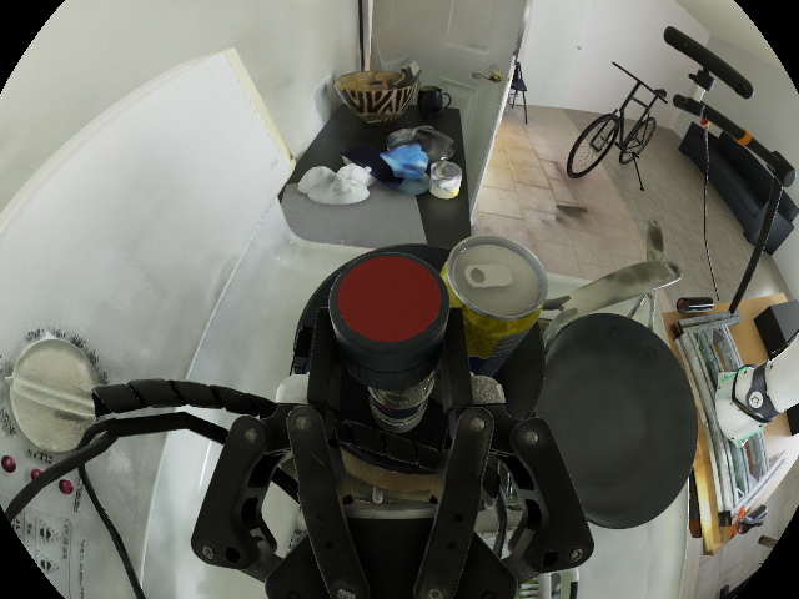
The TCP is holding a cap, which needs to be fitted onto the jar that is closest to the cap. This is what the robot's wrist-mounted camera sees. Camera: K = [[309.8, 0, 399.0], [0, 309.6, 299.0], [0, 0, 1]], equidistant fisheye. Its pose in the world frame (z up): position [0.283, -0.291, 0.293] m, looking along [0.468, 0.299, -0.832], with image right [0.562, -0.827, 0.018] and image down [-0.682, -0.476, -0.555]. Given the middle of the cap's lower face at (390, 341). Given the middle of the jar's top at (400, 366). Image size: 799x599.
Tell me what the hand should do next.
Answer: Move the cap 5.3 mm right and 4.9 mm away from the camera. Then slide it straight on.

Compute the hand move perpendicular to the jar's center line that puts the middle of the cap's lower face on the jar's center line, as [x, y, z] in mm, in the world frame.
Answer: [7.0, -1.7, 0.0]

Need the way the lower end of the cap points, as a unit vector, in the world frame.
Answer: [0.00, -0.01, -1.00]

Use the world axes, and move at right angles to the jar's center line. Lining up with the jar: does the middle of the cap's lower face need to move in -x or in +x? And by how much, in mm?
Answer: 7.0 mm +x

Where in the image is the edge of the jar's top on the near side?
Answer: (400, 396)

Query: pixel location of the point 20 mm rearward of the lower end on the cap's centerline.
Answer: (389, 316)

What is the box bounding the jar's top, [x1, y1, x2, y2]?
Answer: [370, 339, 430, 396]

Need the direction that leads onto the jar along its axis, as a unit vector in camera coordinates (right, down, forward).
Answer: [-0.02, 0.55, 0.83]

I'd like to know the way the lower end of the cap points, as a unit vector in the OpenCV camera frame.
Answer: [-0.01, 0.56, 0.83]

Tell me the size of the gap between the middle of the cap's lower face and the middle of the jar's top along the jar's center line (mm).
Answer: 42.0

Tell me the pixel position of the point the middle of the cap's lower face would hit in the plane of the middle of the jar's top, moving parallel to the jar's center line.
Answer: (391, 375)
